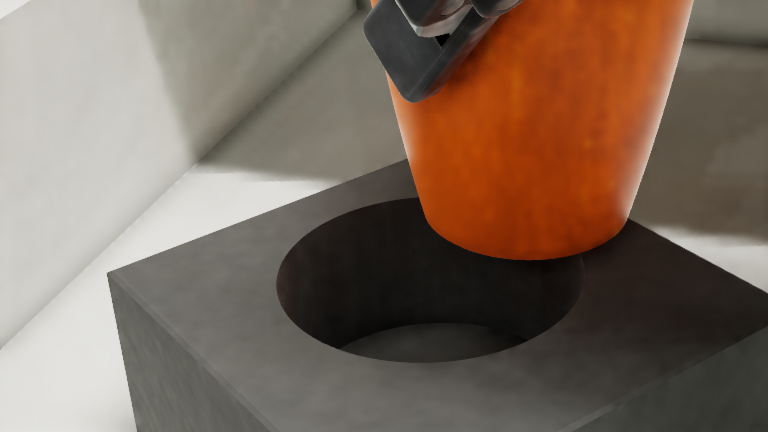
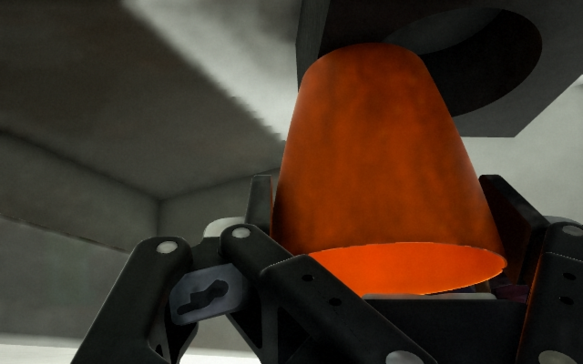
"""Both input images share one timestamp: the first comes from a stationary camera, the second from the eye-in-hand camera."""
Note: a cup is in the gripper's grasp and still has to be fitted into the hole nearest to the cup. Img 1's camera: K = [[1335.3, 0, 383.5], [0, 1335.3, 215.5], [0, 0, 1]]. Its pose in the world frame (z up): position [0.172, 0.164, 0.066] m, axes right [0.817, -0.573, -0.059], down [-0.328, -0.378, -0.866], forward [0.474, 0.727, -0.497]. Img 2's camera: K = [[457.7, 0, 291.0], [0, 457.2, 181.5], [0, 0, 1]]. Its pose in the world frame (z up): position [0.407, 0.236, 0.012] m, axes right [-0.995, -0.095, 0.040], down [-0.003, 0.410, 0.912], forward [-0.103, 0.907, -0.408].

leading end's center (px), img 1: [525, 209]
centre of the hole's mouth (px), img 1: [429, 271]
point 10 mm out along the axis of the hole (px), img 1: [427, 235]
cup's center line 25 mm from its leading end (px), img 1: [527, 118]
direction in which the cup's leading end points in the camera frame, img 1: [0.03, 0.87, 0.49]
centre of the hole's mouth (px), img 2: [443, 74]
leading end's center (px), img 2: [362, 83]
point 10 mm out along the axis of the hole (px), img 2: [448, 94]
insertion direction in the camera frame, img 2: [-0.04, -0.91, 0.41]
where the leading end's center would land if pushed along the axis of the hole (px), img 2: [362, 78]
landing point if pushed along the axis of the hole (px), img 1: [525, 218]
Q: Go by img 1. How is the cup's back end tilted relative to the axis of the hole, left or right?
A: right
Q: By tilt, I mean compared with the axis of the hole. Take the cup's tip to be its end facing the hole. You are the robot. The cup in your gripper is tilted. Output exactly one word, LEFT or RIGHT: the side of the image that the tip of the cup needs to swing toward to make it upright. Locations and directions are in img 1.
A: RIGHT
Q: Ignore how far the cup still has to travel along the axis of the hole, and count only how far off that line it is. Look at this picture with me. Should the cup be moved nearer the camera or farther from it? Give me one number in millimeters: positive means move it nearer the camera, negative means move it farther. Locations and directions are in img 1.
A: +24 mm
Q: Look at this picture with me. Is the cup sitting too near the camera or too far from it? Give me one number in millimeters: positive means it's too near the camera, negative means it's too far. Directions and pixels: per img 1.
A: -24 mm
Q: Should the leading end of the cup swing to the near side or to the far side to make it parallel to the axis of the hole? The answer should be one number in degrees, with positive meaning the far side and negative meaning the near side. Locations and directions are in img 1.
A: 0
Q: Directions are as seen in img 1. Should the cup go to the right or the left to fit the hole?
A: It should go to the left.
